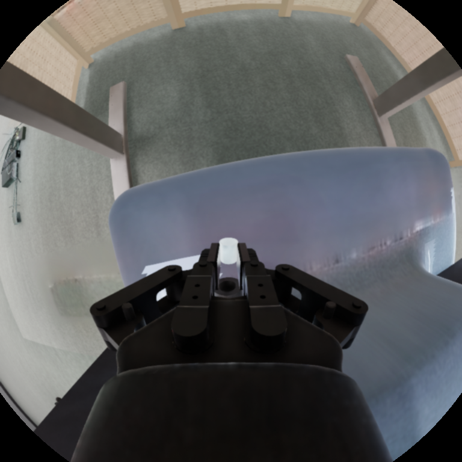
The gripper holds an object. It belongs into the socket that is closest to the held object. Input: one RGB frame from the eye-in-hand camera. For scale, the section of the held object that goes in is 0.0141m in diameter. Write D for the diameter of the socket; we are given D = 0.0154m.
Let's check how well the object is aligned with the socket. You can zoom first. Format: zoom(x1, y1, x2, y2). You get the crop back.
zoom(180, 220, 280, 320)
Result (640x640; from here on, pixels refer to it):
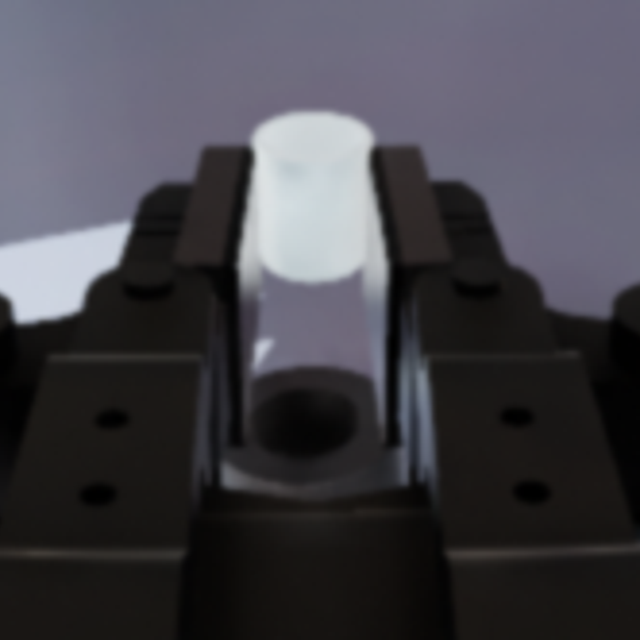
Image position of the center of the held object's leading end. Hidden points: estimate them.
(313, 257)
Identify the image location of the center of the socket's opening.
(304, 421)
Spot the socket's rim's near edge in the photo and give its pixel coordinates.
(307, 457)
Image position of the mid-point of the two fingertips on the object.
(312, 238)
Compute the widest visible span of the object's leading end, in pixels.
108 px
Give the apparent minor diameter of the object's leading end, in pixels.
54 px
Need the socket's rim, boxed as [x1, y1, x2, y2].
[248, 388, 360, 458]
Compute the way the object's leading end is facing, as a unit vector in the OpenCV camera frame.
[0.00, 0.93, 0.37]
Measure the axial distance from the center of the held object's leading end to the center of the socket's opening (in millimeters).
24 mm
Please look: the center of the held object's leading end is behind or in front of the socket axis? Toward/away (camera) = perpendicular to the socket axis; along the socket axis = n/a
Behind
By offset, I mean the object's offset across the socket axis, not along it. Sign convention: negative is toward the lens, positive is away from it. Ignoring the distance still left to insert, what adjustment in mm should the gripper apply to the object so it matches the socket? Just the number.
-3
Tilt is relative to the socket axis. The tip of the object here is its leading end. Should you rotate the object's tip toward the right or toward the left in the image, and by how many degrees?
Toward the right, 3.7°
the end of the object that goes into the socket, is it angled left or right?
left
